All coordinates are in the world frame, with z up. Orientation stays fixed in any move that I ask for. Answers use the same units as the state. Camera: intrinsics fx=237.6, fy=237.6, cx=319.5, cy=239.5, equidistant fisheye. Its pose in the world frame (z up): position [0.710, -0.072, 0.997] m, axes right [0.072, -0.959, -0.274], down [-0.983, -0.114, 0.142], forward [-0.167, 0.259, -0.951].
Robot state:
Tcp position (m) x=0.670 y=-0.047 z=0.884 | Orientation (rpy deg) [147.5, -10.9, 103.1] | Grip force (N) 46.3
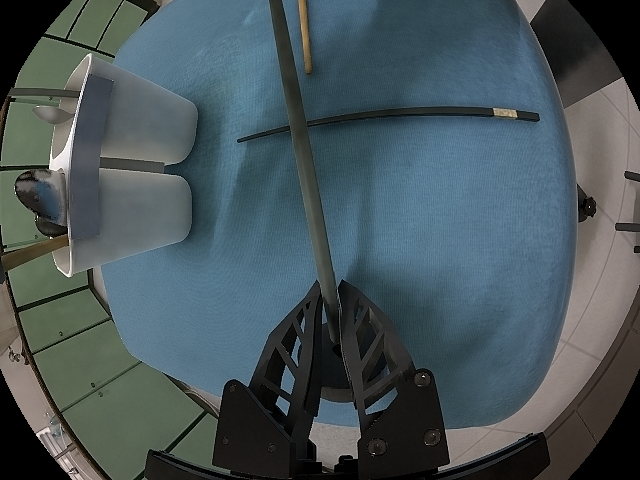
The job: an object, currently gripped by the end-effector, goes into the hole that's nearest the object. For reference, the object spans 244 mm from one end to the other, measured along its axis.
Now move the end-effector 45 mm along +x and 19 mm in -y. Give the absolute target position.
x=0.715 y=-0.066 z=0.884
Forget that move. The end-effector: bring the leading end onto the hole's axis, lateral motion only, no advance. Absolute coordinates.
x=0.671 y=-0.048 z=0.880
